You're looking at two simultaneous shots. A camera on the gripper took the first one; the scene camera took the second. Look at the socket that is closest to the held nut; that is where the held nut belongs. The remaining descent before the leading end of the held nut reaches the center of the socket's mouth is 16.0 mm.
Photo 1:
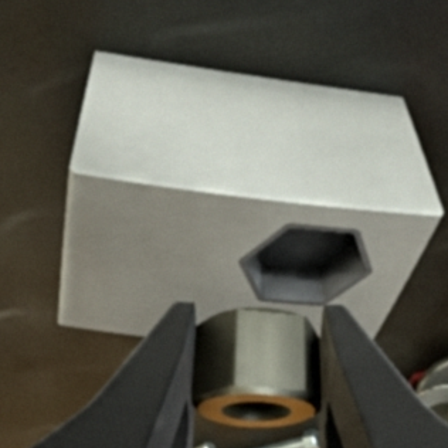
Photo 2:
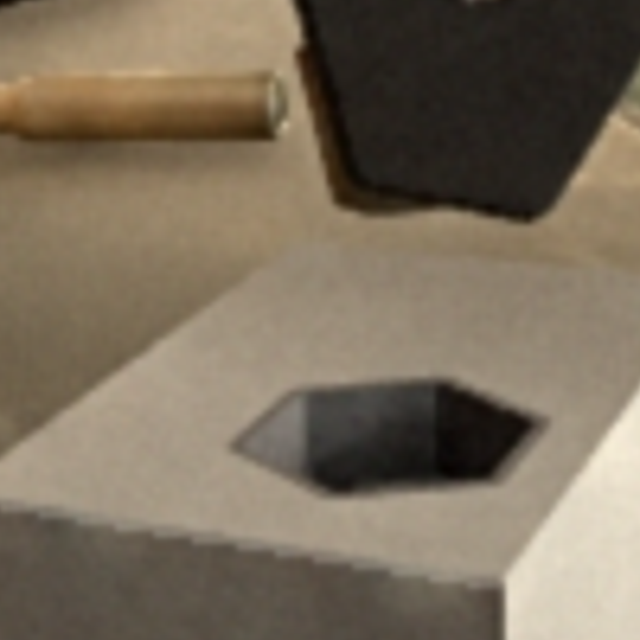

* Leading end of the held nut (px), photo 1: (258, 330)
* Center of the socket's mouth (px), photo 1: (306, 267)
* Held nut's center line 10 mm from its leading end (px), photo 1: (256, 391)
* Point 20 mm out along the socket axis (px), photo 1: (320, 364)
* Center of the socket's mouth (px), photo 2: (390, 433)
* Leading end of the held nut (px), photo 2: (463, 184)
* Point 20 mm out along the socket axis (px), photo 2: (379, 164)
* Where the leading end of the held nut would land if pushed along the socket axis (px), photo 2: (468, 388)
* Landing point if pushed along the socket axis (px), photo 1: (252, 252)
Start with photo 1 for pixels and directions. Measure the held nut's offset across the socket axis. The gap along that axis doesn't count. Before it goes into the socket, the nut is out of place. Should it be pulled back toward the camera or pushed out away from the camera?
Pushed out
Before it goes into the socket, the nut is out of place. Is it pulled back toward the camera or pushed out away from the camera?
Pulled back
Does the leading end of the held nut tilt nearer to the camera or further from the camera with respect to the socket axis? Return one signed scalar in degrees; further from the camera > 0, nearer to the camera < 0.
-11
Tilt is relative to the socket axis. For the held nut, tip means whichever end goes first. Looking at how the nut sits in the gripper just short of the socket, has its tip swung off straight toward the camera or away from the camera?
Its tip has swung 11° toward the camera.
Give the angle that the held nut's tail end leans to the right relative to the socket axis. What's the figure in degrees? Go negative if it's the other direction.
-5
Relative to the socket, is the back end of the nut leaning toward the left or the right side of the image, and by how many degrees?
Toward the left side, 5 degrees
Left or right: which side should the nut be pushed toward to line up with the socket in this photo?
right
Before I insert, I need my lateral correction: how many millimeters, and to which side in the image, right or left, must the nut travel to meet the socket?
8.8 mm, right
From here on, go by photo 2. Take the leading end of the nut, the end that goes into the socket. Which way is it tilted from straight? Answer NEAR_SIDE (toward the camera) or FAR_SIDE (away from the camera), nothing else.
NEAR_SIDE
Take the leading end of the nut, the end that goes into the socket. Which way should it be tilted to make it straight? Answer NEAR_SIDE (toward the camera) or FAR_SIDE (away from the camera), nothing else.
FAR_SIDE
